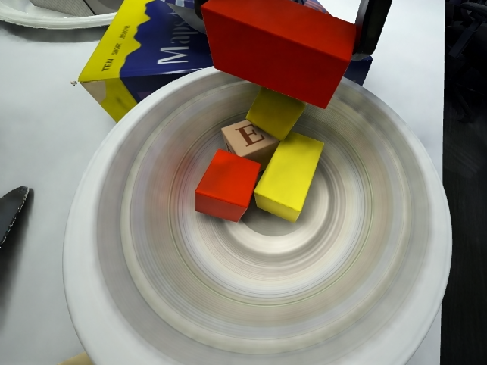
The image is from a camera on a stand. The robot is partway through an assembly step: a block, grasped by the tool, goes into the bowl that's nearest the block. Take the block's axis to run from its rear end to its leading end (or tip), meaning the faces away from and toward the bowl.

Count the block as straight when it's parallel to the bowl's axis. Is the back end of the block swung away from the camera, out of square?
No
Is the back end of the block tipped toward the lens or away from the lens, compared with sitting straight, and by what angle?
Toward the lens, 6°
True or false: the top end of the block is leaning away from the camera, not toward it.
False
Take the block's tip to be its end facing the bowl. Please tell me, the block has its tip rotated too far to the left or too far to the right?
Too far to the left.
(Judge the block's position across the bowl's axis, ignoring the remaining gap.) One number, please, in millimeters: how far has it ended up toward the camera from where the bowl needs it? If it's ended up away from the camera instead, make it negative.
-39.9 mm
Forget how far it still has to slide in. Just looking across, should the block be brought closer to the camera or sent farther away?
closer
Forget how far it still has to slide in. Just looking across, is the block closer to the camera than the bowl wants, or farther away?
farther away
